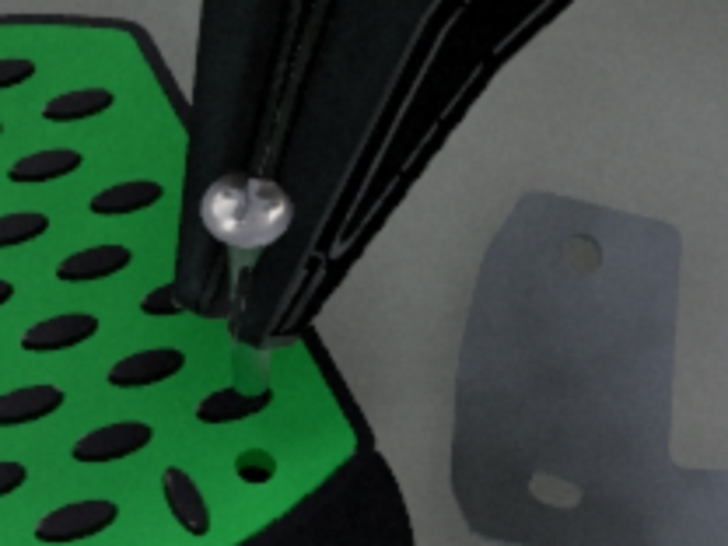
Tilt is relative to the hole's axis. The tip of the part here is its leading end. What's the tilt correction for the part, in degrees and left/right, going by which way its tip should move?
3.4° left

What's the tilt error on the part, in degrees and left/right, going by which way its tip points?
3.4° right

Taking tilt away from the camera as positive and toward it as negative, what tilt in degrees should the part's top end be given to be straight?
+6.6°

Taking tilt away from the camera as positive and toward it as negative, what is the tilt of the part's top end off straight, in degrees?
-6.6°

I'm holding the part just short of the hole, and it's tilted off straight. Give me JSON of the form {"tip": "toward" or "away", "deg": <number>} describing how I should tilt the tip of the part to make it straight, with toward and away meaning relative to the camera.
{"tip": "toward", "deg": 6.6}

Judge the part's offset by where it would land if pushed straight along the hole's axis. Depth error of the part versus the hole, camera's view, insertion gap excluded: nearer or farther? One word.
farther

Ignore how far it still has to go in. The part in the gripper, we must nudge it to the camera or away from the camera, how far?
To the camera, 7.4 mm.

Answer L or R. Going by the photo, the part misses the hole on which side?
L

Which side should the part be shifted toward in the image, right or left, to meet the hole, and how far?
Right, 1.4 mm
